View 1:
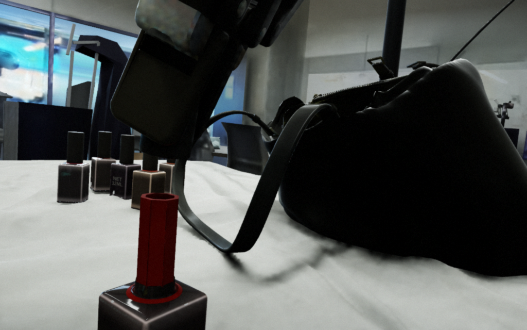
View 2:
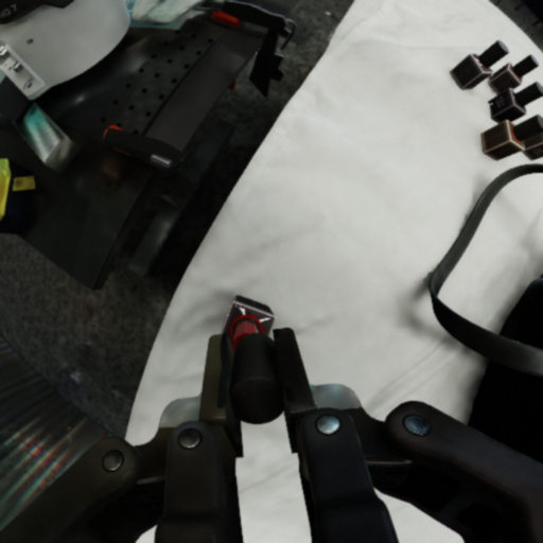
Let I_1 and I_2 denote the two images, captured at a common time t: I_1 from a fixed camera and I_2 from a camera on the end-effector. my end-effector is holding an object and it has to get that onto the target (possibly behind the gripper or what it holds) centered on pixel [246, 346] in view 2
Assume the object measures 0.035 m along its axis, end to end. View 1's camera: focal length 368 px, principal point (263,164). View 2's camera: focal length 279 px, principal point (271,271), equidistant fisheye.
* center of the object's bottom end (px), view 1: (164,153)
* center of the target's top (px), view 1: (160,196)
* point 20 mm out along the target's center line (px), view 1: (164,135)
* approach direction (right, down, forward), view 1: [-0.09, 0.99, 0.09]
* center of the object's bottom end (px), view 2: (256,352)
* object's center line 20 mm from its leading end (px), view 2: (256,377)
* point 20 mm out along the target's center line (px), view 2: (247,361)
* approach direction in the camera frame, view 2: [-0.10, -0.01, 0.99]
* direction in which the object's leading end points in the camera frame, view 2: [-0.06, -0.14, 0.99]
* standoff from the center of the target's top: 14 mm
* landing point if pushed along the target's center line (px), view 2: (254,343)
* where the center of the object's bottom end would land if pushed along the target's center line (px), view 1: (162,194)
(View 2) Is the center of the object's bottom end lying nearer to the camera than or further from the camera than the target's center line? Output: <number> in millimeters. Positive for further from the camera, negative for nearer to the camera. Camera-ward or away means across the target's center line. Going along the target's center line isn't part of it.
-1
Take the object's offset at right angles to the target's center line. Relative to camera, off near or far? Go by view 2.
Near
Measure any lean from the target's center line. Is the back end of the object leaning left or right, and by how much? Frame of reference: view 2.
Left, 3°
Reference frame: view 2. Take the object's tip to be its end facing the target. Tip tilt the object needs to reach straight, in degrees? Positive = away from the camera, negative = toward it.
+7°
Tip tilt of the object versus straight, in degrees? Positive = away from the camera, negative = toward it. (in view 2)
-7°
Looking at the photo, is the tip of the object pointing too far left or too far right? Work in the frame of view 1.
It's pointing too far left.
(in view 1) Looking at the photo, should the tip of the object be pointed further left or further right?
It should be pointed further right.
